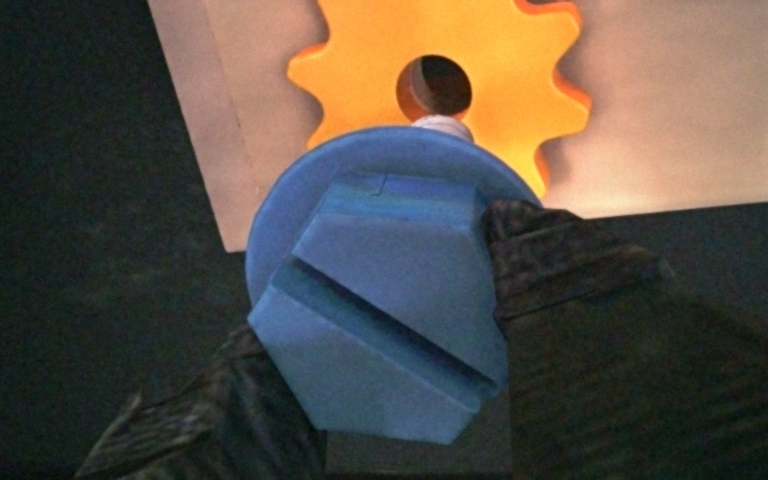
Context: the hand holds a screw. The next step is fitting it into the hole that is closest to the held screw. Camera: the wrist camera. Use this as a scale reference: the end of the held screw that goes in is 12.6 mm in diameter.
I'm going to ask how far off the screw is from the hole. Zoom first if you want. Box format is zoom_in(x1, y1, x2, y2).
zoom_in(260, 60, 550, 350)
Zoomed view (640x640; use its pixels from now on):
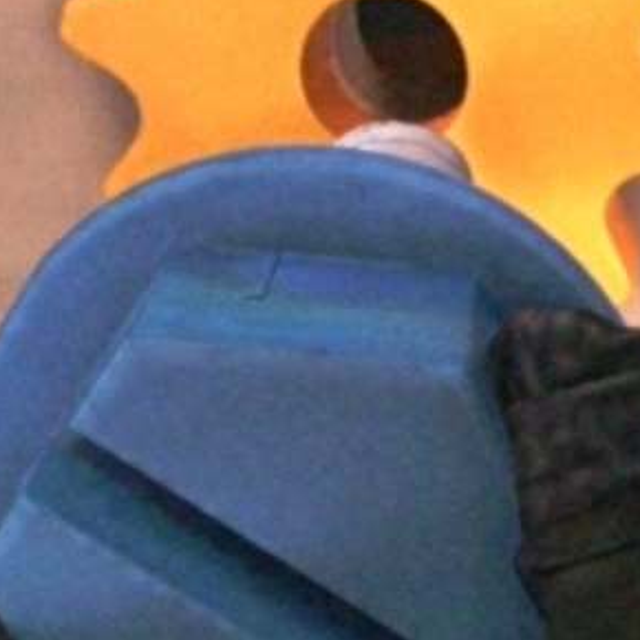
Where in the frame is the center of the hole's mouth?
[382, 74]
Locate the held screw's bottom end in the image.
[385, 197]
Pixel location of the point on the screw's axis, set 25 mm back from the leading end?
[349, 325]
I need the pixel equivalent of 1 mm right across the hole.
12.5
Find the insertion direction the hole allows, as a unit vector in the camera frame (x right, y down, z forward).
[0.25, -0.42, 0.87]
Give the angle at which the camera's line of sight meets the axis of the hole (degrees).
19
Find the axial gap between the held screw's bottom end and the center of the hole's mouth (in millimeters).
17.4
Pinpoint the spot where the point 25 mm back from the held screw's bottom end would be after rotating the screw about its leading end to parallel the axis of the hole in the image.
[302, 334]
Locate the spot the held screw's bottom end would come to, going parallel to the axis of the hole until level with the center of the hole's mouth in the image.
[429, 124]
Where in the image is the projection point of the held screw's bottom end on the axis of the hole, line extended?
[333, 141]
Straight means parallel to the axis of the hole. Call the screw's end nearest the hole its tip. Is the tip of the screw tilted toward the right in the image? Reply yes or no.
no
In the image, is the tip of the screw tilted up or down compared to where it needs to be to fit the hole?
down
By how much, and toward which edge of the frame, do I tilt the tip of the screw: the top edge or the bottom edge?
2° toward the top edge
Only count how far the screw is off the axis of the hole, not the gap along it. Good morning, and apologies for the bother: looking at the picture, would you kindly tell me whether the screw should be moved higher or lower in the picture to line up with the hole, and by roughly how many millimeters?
Higher, by 3.8 mm
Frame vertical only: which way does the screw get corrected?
Toward the top
